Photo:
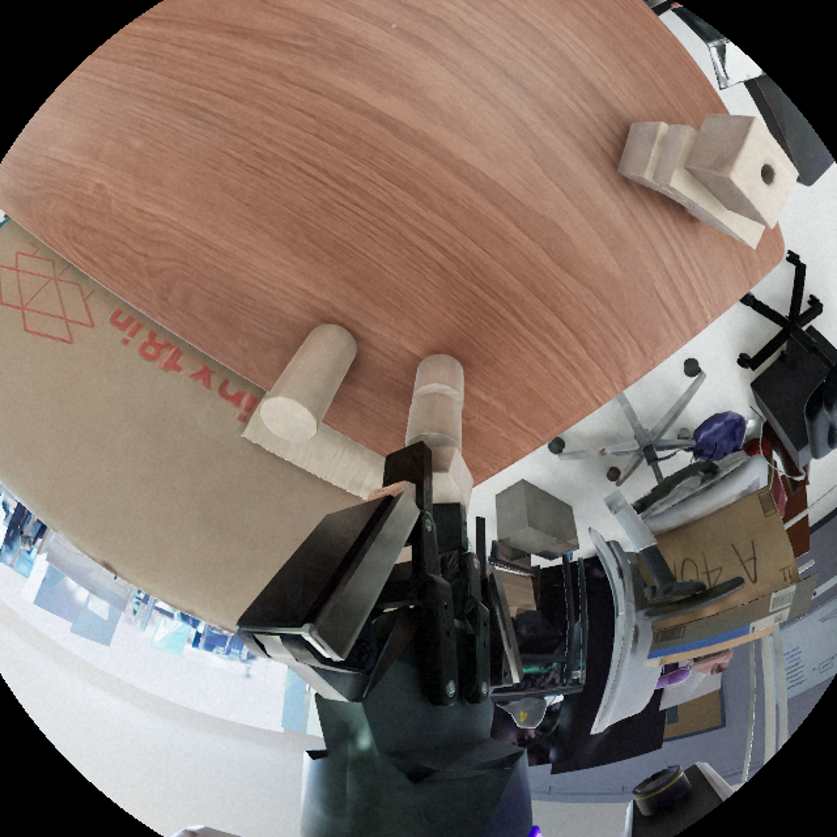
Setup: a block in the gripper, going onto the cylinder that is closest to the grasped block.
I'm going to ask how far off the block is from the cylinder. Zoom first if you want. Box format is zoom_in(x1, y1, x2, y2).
zoom_in(380, 400, 520, 540)
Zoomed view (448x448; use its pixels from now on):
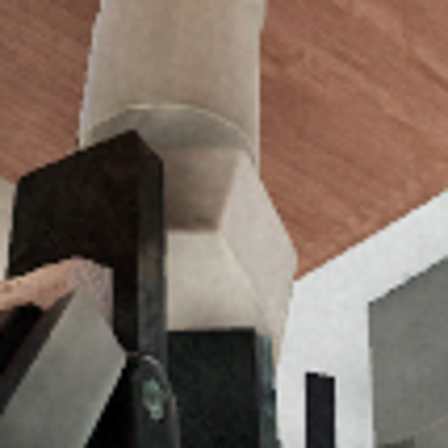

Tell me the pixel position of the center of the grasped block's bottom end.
(185, 204)

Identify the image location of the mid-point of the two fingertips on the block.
(149, 227)

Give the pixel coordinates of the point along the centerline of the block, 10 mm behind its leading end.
(168, 259)

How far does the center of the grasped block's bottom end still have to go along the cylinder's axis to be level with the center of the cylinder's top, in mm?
6.2 mm

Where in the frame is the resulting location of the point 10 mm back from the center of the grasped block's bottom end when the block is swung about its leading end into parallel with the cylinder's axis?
(182, 257)

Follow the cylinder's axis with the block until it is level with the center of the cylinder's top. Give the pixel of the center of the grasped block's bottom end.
(187, 173)

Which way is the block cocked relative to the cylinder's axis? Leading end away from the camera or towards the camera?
Towards

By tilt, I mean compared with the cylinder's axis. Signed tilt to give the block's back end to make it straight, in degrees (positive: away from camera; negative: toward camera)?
-7°

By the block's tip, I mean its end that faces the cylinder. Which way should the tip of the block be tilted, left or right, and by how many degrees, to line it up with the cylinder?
Left, 12 degrees

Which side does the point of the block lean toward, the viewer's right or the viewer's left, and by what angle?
The viewer's right, 12°

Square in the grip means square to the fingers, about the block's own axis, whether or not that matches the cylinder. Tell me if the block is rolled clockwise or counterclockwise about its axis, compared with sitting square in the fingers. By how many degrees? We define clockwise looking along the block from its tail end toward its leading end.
Clockwise, 10°

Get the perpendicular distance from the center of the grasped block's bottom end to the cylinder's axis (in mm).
3.3 mm
